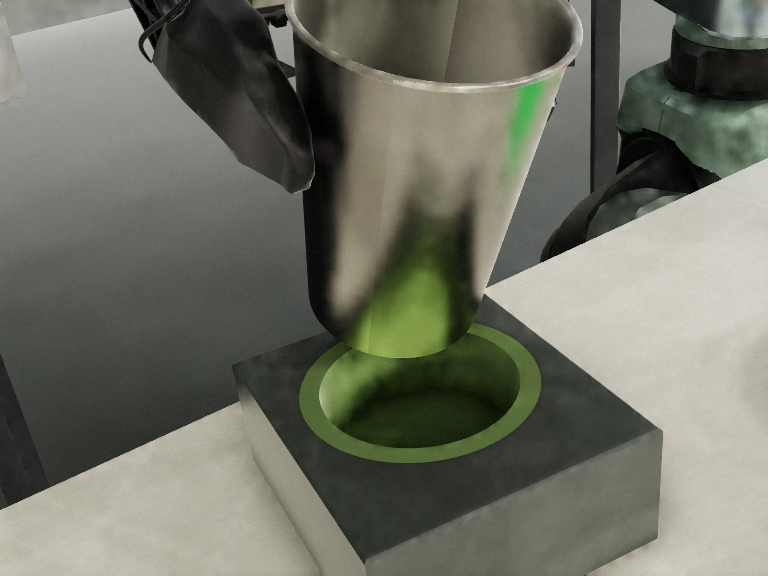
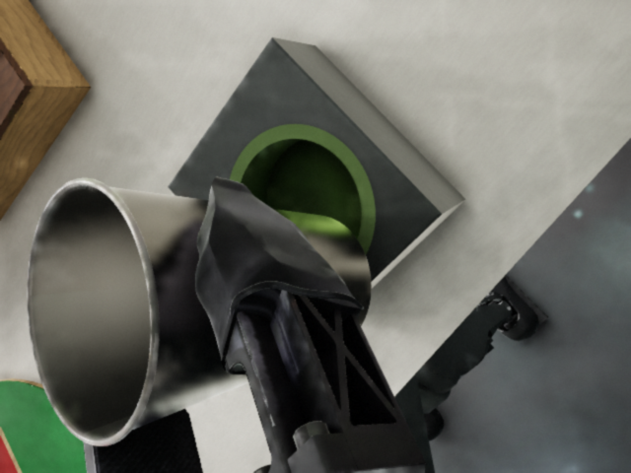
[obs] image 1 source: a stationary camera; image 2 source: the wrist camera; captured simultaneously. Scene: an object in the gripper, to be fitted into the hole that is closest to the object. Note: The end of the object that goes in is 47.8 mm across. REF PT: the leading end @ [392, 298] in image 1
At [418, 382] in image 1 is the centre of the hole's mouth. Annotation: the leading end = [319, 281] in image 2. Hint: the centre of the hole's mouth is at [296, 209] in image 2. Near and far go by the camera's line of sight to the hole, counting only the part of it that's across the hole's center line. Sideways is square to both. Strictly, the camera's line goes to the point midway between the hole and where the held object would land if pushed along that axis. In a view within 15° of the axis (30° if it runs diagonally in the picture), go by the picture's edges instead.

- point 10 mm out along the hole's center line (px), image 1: [415, 348]
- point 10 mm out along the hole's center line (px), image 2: [282, 214]
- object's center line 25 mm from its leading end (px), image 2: [264, 288]
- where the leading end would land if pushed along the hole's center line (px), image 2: [332, 274]
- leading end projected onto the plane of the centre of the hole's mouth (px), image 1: [396, 329]
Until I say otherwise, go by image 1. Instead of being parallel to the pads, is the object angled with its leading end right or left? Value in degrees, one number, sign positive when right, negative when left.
-1
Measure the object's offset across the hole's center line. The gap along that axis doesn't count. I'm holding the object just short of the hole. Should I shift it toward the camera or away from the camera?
I should shift it toward the camera.
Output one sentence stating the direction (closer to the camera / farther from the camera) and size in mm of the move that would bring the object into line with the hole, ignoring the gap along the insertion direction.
Move it 25.5 mm closer to the camera.
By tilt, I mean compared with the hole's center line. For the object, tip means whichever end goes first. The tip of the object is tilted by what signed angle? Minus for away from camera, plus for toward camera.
-14°
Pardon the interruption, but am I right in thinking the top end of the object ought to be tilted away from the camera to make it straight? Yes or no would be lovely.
Yes
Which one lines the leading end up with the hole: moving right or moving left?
right
